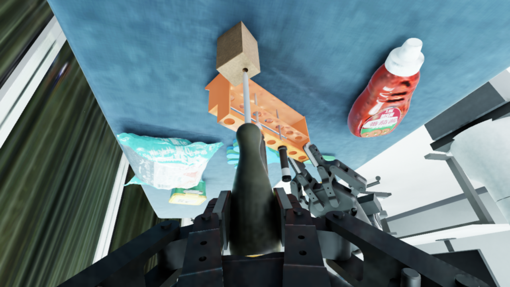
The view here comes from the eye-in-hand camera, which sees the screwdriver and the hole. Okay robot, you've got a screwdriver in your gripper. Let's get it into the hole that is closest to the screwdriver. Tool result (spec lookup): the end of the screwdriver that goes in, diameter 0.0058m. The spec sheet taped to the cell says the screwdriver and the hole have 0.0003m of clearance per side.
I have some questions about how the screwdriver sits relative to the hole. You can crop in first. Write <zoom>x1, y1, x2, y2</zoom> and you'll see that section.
<zoom>200, 20, 300, 120</zoom>
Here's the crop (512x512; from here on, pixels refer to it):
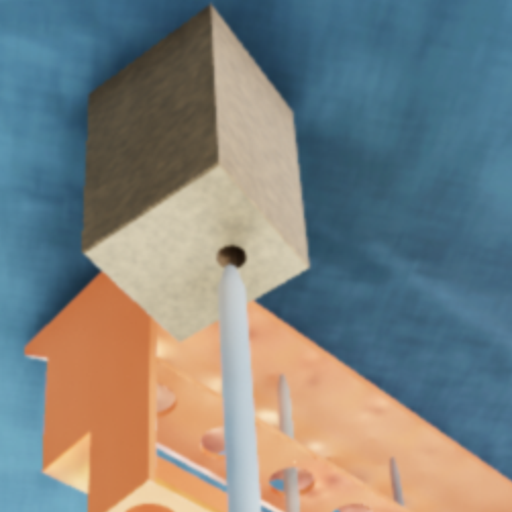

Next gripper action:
Swing the screwdriver's rear end 6° to the far side, pivoting on its leading end. Then slide it straight in.

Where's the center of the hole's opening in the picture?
[231, 257]

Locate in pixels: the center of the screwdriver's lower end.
[230, 269]

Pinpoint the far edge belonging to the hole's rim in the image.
[232, 269]

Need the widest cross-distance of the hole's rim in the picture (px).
30 px

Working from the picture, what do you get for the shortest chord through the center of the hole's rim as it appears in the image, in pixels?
24 px

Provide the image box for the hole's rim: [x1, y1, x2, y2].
[216, 245, 246, 269]

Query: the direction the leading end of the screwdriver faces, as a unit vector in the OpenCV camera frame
[-0.06, -0.80, 0.60]

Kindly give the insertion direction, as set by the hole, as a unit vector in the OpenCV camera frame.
[-0.06, -0.85, 0.52]

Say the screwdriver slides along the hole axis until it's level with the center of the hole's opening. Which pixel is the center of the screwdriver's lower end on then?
[229, 256]

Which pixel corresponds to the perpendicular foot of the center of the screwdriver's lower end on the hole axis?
[232, 270]
